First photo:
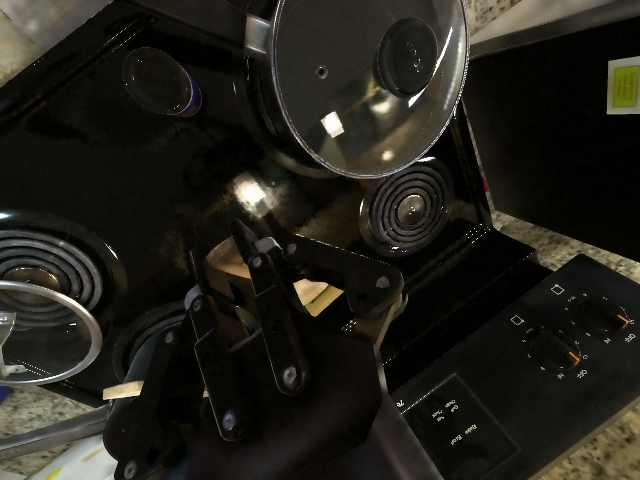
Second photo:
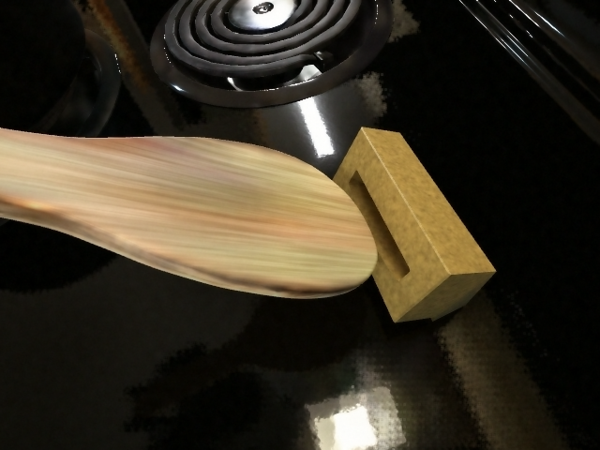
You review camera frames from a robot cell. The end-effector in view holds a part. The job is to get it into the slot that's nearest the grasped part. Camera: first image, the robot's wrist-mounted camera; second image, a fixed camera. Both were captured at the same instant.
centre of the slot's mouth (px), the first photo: [320, 291]
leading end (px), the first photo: [317, 293]
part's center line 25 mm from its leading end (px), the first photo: [314, 292]
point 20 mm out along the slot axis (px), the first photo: [316, 288]
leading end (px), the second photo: [365, 230]
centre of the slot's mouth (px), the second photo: [373, 223]
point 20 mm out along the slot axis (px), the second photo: [330, 222]
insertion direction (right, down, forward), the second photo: [0.90, 0.01, 0.43]
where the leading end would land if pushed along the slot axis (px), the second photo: [381, 230]
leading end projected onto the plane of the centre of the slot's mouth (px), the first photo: [319, 294]
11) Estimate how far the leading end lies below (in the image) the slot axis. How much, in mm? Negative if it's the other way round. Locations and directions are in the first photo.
5
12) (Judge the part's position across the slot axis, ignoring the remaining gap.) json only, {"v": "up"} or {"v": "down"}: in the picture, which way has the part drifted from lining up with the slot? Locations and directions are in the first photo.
{"v": "down"}
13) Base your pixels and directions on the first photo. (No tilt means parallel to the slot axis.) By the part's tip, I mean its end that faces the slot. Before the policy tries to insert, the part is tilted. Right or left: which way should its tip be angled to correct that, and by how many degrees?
Right, 7 degrees
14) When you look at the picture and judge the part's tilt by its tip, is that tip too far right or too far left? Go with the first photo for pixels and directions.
The tip is too far left.
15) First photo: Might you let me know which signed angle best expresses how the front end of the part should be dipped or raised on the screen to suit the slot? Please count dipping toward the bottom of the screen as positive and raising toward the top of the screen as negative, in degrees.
+9°
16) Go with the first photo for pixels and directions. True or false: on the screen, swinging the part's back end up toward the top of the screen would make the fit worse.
False
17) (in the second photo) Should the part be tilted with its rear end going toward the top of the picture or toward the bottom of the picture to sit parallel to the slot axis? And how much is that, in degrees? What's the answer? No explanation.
8° down
